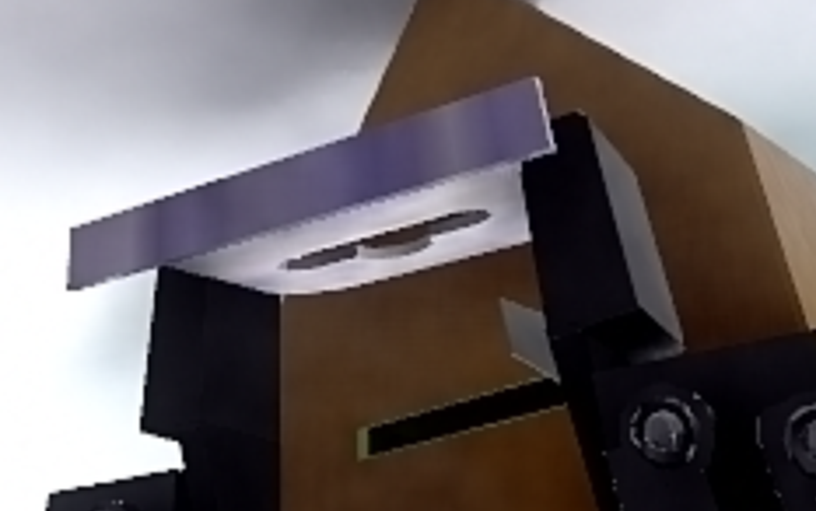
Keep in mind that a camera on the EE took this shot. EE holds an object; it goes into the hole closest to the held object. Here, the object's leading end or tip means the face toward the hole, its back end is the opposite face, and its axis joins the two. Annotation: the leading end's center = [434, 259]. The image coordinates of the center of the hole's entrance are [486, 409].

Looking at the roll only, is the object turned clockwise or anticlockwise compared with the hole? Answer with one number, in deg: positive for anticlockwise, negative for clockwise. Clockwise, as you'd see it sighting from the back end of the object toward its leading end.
-1

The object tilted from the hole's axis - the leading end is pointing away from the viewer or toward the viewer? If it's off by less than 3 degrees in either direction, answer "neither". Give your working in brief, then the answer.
Leading end at [434, 259]
30 mm back along its center line: [297, 200]
If it were straight, that would be at [238, 185]
The difference has a component of 51.1 px toward the viewer
At about 5.94 px/mm, that's 51.1 / 5.94 = 8.6 mm
Its back end leans asin(8.6 / 30) = 17° that way, so its leading end points away from the viewer
So: Away

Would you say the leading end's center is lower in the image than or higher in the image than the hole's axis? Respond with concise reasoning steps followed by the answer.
Leading end at [434, 259], hole at [486, 409]
Gap along the axis ≈ 17.9 mm
Pushed straight in, it lands at [525, 294]
Its miss has a component of 122.2 px toward the top of the picture
Scale that way ≈ 8.16 px/mm
Offset = 122.2 / 8.16 = 15.0 mm
So: Higher

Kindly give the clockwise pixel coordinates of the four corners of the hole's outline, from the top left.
[367, 428], [627, 354], [633, 386], [369, 456]

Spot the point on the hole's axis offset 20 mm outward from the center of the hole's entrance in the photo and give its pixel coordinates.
[377, 382]

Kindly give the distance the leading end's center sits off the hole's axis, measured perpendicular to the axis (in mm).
15.1 mm

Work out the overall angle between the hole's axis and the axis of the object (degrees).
17 degrees
